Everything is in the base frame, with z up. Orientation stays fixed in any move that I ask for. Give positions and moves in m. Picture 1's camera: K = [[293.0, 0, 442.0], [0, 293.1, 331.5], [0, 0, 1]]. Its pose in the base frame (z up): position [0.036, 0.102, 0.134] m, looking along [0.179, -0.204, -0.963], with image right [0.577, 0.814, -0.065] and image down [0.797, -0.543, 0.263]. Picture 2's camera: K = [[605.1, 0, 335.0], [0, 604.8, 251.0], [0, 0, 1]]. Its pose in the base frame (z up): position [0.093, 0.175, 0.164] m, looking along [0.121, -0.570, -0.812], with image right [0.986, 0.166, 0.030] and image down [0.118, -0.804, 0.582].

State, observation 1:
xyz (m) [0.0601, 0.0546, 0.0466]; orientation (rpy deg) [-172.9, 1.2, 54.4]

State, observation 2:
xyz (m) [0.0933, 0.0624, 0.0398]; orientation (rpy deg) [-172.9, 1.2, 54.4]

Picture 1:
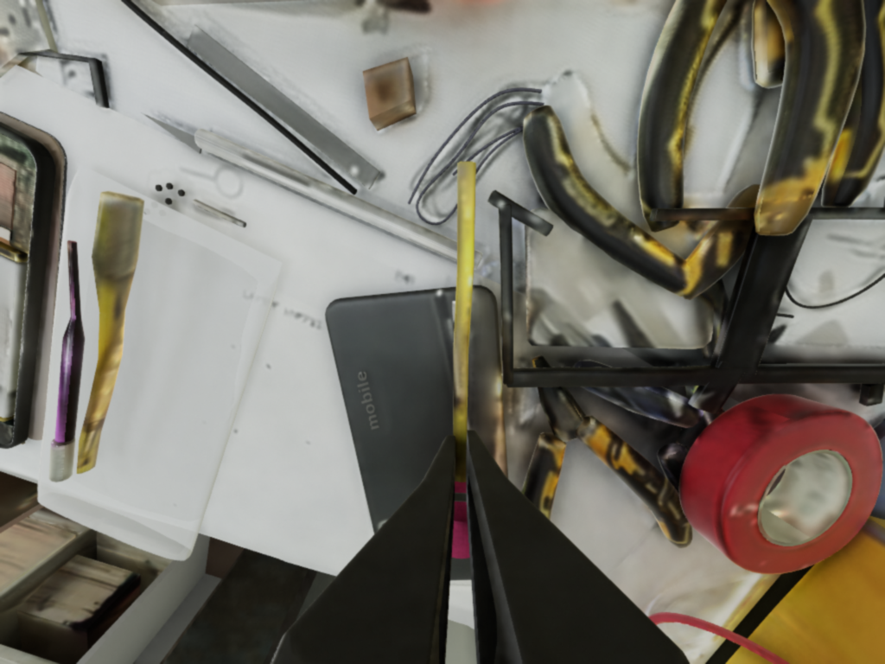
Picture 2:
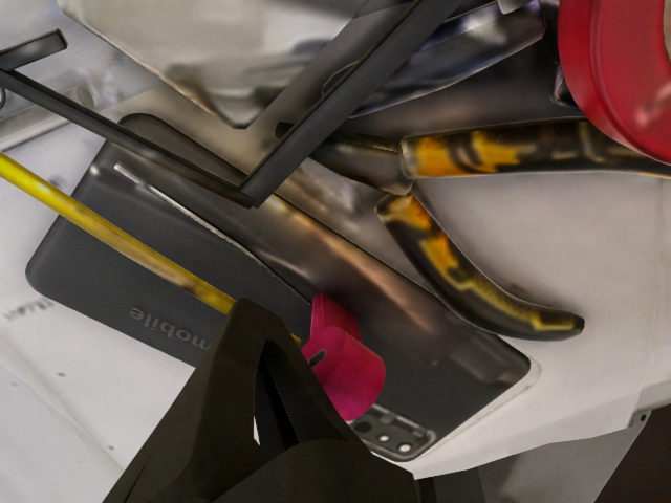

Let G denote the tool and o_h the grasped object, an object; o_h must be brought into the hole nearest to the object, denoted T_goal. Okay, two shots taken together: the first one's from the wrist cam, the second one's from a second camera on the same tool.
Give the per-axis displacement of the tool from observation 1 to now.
[0.0332, 0.0078, -0.0068]
